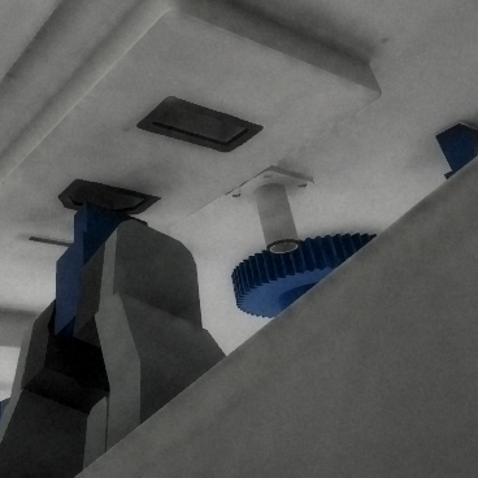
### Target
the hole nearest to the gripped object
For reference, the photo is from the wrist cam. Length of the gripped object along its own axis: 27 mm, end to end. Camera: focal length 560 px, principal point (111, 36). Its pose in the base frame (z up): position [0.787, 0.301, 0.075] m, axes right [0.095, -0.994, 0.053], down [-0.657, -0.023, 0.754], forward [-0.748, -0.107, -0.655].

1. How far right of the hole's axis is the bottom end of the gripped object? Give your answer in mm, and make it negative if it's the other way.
0.6

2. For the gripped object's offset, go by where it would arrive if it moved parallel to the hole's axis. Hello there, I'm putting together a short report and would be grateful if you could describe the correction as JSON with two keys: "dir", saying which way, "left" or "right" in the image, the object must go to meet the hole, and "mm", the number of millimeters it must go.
{"dir": "left", "mm": 0.6}

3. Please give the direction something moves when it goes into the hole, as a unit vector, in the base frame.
[0.00, 0.00, -1.00]

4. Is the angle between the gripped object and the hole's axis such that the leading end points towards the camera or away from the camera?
Away

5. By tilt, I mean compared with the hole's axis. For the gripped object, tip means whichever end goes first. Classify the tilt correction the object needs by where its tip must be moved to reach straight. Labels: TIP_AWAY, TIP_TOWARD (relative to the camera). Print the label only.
TIP_TOWARD

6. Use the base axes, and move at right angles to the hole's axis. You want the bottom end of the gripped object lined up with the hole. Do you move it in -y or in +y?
+y

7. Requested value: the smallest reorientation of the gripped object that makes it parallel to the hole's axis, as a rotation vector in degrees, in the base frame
[1, -15, 0]

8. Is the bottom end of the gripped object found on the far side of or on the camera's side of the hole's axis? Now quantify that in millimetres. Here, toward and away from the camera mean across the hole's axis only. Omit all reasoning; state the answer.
Far side, 2.7 mm

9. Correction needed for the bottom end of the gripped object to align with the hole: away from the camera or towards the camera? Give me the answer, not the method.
Towards

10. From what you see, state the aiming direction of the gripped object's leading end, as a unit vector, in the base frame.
[-0.27, -0.02, -0.96]

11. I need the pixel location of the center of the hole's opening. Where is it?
(105, 200)

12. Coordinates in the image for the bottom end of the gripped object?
(108, 221)

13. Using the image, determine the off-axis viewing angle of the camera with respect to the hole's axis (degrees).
65°

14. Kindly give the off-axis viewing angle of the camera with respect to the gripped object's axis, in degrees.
52°

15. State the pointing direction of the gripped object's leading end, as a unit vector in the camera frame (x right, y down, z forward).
[-0.06, -0.55, 0.83]

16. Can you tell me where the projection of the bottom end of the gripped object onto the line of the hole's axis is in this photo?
(105, 216)

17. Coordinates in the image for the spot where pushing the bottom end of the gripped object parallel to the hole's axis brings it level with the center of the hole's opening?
(108, 205)
